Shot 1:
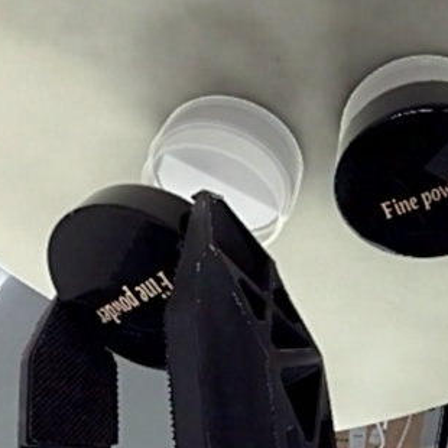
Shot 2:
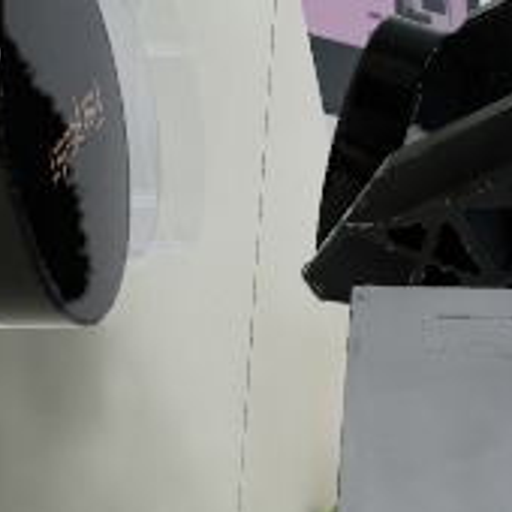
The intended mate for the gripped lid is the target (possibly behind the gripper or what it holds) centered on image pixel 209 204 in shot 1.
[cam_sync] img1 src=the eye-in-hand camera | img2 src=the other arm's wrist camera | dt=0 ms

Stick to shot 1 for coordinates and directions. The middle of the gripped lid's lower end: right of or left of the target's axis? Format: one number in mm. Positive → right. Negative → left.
-5.3
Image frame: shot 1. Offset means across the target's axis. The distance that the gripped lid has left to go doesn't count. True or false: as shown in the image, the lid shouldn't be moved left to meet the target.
True
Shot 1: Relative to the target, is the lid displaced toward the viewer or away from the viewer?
Toward the viewer
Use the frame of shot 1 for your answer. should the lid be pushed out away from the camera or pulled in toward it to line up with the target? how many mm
pushed out away from the camera, 4.8 mm
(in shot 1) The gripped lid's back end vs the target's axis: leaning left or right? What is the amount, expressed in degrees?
6° left
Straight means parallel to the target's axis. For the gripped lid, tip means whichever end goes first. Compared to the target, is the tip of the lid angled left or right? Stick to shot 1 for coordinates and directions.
Right.
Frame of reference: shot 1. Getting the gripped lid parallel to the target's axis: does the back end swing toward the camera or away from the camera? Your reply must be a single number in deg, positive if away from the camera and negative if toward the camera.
17
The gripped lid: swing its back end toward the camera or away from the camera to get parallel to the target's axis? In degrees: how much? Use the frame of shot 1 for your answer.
17° away
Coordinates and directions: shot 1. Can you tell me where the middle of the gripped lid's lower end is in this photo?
(152, 273)
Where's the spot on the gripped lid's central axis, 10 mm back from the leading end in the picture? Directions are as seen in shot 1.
(134, 296)
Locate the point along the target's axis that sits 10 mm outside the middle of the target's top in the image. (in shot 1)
(198, 227)
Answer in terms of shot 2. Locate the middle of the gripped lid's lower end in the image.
(361, 160)
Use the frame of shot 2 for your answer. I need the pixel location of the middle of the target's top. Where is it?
(176, 122)
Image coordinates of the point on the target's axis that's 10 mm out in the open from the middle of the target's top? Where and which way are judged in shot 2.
(231, 121)
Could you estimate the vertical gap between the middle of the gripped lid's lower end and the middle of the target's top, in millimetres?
33.0
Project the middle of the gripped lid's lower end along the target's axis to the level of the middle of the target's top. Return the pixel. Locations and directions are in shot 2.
(181, 162)
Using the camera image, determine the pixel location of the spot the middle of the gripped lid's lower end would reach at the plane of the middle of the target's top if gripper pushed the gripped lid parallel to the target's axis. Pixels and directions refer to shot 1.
(198, 187)
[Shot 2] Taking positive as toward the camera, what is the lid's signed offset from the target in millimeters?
-1.1 mm
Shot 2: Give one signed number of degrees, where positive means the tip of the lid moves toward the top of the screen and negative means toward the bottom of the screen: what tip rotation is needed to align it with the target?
-17
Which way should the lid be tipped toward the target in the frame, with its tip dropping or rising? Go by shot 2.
dropping
